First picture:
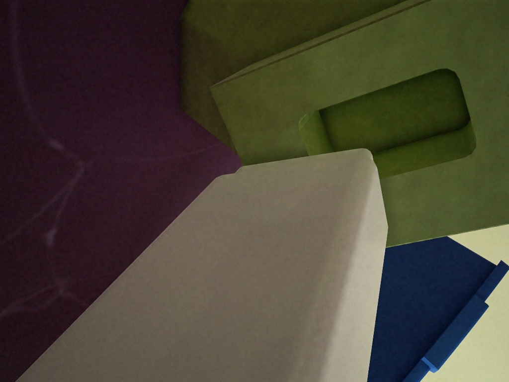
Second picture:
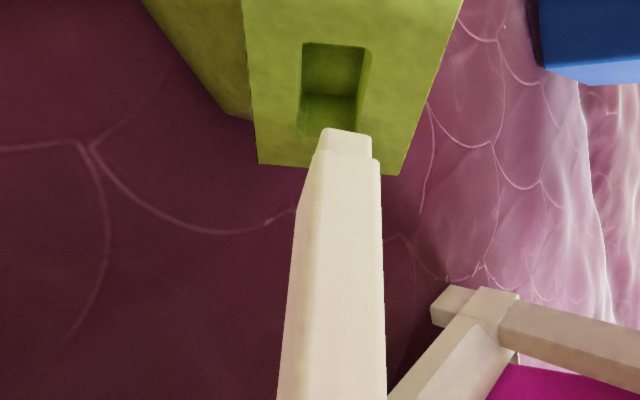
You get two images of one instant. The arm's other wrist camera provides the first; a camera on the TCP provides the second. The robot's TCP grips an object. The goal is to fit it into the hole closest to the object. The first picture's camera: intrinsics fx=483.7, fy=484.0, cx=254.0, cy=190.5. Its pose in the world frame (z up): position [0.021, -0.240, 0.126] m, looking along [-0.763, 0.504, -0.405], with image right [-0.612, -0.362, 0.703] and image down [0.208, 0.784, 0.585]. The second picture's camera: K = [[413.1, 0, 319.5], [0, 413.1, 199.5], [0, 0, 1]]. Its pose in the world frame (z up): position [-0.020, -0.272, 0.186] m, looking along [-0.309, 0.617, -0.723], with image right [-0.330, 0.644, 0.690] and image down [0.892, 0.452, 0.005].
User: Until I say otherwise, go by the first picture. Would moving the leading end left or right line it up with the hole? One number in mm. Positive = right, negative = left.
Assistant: 11
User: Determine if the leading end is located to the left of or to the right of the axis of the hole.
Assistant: left
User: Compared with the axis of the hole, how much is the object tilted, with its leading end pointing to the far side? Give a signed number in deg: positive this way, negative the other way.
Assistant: 1
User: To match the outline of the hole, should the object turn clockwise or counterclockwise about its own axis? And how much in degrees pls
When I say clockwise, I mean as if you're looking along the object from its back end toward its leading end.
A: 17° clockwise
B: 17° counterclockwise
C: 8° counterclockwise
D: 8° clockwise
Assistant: C
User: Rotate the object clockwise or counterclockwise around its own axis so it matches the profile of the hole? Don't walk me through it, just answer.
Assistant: counterclockwise
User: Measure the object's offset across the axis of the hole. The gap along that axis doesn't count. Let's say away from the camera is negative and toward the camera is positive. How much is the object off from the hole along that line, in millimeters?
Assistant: -16 mm
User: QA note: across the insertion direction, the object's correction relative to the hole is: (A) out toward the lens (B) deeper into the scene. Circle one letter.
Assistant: A
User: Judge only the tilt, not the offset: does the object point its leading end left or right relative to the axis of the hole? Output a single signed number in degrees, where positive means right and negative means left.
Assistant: -1
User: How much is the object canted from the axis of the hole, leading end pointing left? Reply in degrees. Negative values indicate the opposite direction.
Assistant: 1
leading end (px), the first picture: (306, 188)
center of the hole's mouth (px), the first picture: (382, 134)
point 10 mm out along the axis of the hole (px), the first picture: (378, 148)
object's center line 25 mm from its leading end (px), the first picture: (280, 238)
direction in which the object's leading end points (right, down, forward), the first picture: [0.30, -0.40, 0.86]
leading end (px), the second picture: (335, 164)
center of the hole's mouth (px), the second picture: (330, 97)
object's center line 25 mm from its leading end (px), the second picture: (332, 226)
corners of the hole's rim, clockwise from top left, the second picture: (296, 41), (374, 48), (355, 140), (295, 135)
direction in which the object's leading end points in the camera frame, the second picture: [0.06, -0.83, 0.56]
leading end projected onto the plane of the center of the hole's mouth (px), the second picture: (337, 137)
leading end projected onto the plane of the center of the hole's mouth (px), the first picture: (317, 170)
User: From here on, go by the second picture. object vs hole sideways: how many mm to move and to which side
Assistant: 3 mm, left
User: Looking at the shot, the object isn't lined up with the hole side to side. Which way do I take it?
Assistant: Left
